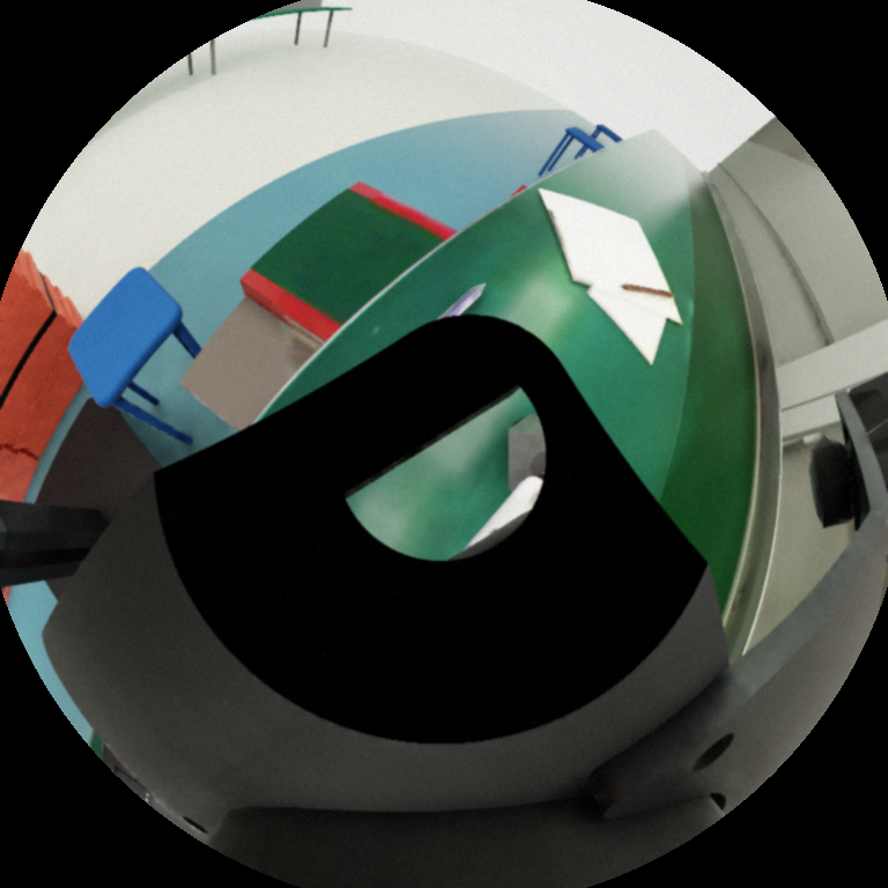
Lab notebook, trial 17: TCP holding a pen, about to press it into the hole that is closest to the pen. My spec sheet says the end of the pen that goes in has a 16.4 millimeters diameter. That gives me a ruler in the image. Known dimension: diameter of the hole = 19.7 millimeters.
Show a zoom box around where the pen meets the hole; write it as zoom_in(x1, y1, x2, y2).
zoom_in(460, 430, 580, 550)
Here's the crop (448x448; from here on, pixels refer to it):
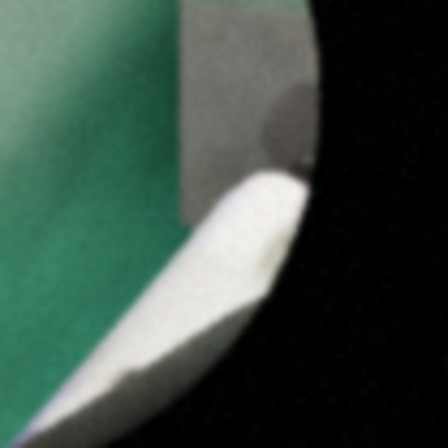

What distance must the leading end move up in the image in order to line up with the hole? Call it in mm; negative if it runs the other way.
4.6

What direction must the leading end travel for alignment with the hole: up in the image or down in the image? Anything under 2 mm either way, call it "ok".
up

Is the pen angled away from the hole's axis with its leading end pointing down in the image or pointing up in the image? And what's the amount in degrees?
0 deg

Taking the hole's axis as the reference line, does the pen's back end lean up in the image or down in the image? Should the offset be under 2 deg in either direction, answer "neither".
neither
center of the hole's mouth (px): (317, 137)
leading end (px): (312, 165)
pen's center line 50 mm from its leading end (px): (201, 320)
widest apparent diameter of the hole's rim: 119 px
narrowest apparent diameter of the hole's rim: 106 px
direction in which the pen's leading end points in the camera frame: [0.54, -0.33, 0.78]
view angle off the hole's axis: 28 deg
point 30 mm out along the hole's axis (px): (259, 217)
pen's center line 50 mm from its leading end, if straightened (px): (203, 319)
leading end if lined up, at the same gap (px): (315, 140)
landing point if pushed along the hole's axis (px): (314, 162)
